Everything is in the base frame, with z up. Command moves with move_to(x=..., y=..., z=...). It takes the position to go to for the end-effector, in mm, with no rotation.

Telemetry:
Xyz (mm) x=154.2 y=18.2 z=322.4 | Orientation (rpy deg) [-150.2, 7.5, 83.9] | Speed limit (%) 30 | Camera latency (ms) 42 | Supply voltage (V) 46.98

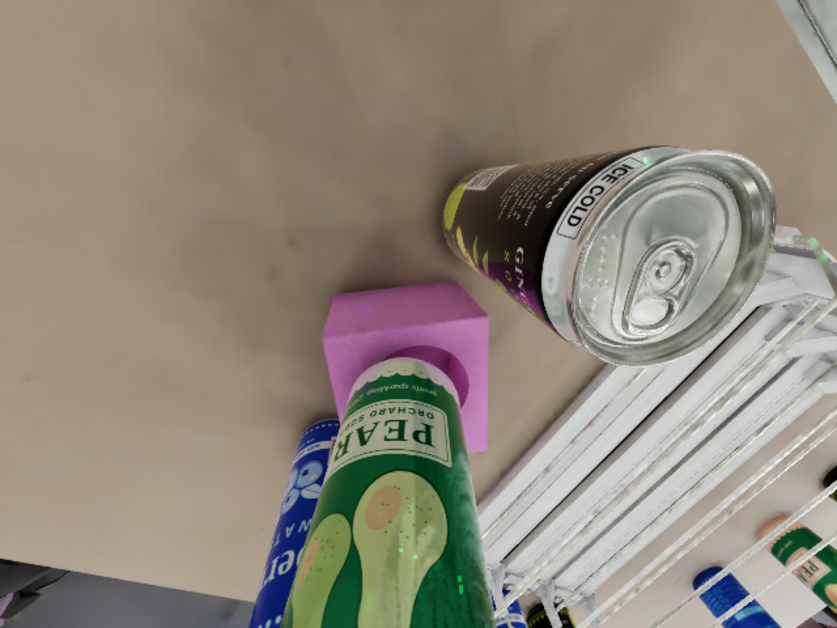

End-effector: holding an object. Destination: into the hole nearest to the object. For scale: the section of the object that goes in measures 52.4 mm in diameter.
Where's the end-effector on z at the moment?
322.4
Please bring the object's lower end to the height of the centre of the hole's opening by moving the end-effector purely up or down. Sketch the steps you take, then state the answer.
Now at x=154.2 y=18.2 z=322.4
Move by x=0.0 y=0.0 z=-6.7
x: 154.2 + 0.0 = 154.2
y: 18.2 + 0.0 = 18.2
z: 322.4 - 6.7 = 315.7
Answer: move_to(x=154.2, y=18.2, z=315.7)
